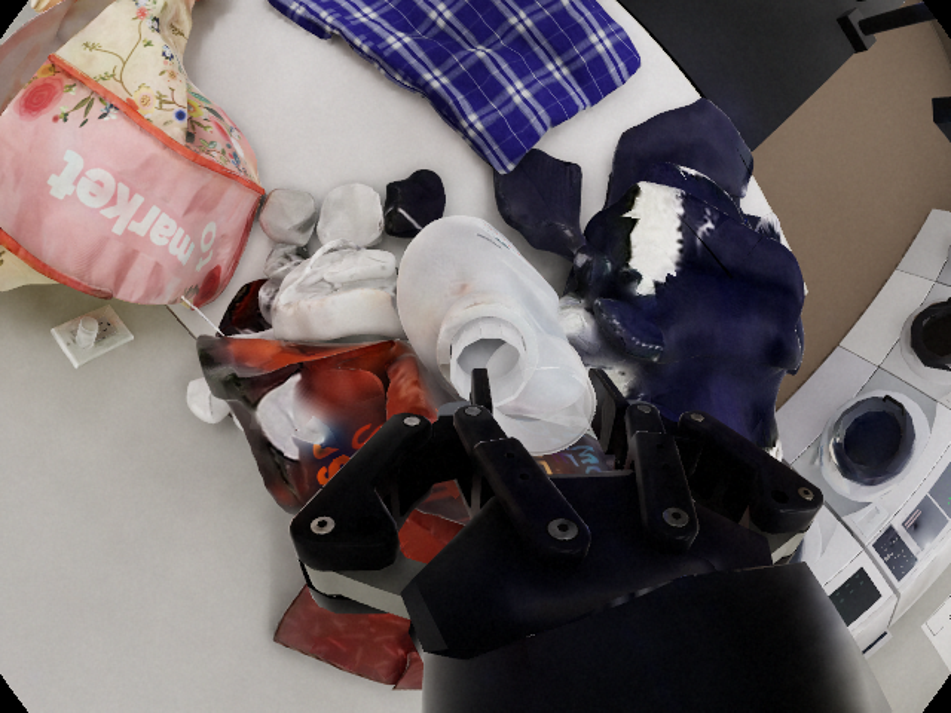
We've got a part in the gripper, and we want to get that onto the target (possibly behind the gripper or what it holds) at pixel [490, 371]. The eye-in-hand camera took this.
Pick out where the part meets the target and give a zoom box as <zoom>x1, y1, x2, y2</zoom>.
<zoom>340, 250, 620, 530</zoom>
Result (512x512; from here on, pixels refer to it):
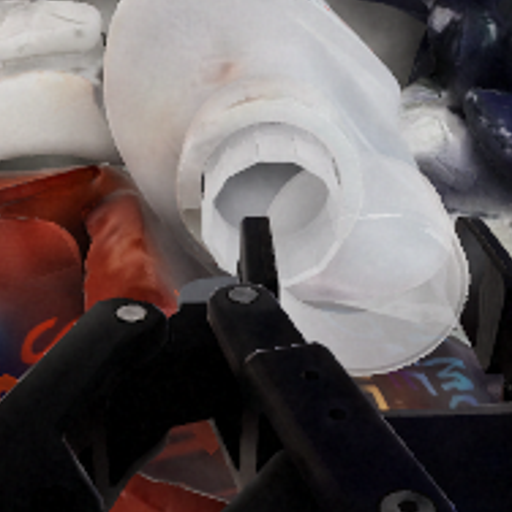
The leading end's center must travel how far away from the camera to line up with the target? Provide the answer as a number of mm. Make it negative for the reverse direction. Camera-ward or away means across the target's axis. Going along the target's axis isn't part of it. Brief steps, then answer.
Leading end at (355, 239), target at (274, 223)
Gap along the axis ≈ 22.0 mm
Pushed straight on, it lands at (343, 206)
Its miss has a component of 2.0 px toward the camera
Scale that way ≈ 3.39 px/mm
Offset = 2.0 / 3.39 = 0.6 mm
Final answer: 0.6
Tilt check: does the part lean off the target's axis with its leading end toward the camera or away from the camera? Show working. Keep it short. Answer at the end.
Leading end at (355, 239)
20 mm back along its center line: (368, 284)
If it were straight, that would be at (367, 277)
The difference has a component of 8.0 px away from the camera
At about 3.99 px/mm, that's 8.0 / 3.99 = 2.0 mm
Its rear end leans asin(2.0 / 20) = 6° that way, so its leading end points toward the camera
Final answer: toward
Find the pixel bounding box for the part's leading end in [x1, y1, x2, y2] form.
[261, 152, 446, 315]
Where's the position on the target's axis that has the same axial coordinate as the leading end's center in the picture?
(277, 258)
